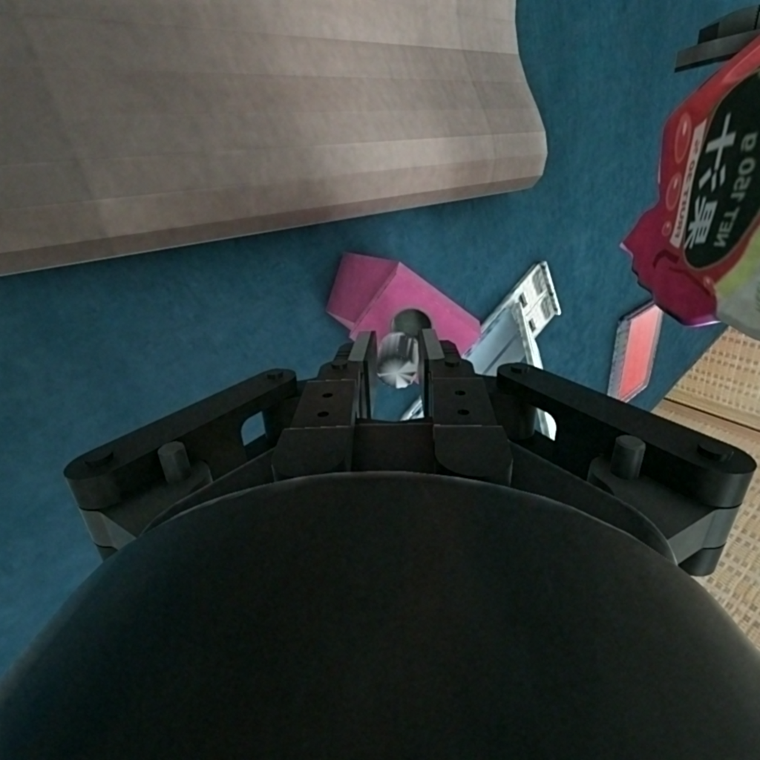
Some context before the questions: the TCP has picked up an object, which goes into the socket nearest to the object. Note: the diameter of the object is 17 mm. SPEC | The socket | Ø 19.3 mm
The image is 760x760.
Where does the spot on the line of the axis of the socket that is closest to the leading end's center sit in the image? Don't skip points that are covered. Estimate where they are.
(407, 356)

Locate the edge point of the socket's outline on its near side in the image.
(414, 308)

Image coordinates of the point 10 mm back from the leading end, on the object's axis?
(397, 361)

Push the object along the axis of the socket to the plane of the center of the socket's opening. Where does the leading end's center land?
(405, 321)

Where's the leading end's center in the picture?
(399, 349)

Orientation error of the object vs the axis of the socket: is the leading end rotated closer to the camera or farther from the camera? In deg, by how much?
1° closer

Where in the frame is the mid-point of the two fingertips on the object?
(397, 359)

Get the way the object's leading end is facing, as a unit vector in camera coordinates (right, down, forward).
[0.12, -0.56, 0.82]

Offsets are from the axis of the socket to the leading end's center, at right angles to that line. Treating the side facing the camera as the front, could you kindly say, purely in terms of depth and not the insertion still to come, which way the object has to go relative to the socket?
Toward the back

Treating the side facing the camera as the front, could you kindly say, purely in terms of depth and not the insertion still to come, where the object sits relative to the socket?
In front of it

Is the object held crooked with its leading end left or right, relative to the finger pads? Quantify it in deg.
5° right

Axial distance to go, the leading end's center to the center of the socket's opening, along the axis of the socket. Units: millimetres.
28.2 mm

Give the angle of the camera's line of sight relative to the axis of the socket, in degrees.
25

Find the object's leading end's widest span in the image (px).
41

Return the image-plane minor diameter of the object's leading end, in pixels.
35
